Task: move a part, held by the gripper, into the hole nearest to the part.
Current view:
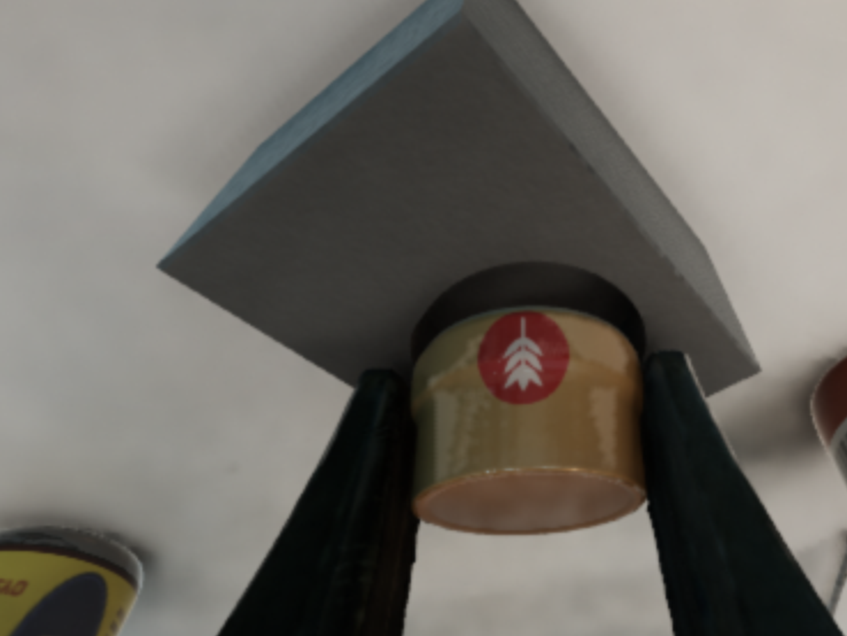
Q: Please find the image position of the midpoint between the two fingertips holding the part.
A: (530, 384)

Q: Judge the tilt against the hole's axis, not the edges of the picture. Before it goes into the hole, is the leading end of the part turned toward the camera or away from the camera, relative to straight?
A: toward

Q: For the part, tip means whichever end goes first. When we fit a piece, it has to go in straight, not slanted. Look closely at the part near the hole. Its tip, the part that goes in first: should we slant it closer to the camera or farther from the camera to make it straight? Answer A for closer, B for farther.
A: B

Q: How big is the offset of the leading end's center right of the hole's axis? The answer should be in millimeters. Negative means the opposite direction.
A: -0.3

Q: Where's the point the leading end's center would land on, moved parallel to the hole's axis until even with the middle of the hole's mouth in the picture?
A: (528, 345)

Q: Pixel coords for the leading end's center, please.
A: (528, 364)
